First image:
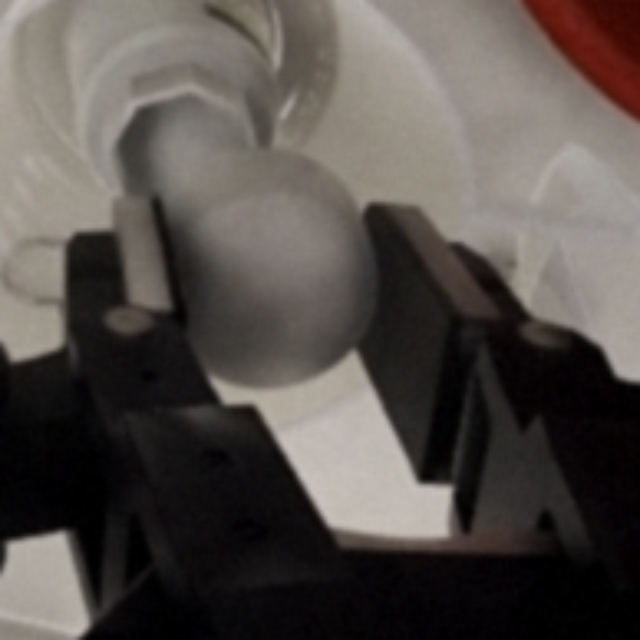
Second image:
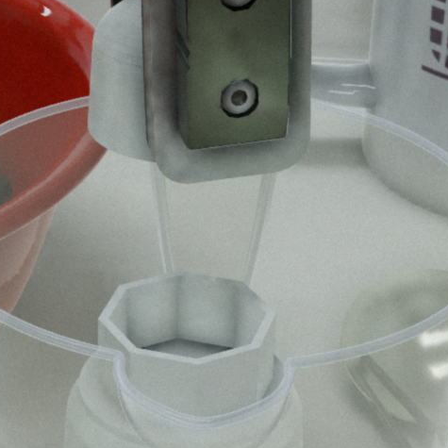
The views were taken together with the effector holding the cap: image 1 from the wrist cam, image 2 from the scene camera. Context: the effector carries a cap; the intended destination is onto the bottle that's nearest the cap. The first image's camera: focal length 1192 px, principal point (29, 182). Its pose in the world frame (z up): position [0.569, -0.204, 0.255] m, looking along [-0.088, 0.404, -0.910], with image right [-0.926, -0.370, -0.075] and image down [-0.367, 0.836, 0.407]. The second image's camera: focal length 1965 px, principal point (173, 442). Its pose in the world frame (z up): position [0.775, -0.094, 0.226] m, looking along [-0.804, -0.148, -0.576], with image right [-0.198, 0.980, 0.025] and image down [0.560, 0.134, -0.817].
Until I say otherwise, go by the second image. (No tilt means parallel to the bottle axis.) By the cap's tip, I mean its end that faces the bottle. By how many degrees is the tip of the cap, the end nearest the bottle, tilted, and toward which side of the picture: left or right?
4° to the right
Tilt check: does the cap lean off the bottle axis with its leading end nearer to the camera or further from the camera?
nearer
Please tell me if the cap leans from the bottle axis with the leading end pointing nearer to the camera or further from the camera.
nearer
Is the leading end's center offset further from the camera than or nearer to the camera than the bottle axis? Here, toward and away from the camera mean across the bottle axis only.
further
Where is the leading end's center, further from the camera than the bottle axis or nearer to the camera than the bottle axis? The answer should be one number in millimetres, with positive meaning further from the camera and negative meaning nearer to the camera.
+9
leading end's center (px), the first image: (253, 254)
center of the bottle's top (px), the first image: (181, 159)
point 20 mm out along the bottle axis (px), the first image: (187, 212)
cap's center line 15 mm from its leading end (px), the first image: (271, 301)
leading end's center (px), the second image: (199, 117)
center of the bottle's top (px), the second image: (187, 315)
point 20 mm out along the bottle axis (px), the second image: (191, 195)
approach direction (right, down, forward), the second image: [-0.02, 0.82, 0.58]
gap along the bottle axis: 28 mm
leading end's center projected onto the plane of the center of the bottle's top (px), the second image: (193, 283)
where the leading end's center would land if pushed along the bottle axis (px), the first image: (236, 176)
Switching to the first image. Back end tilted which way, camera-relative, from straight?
Toward the camera.
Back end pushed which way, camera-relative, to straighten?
Away from the camera.
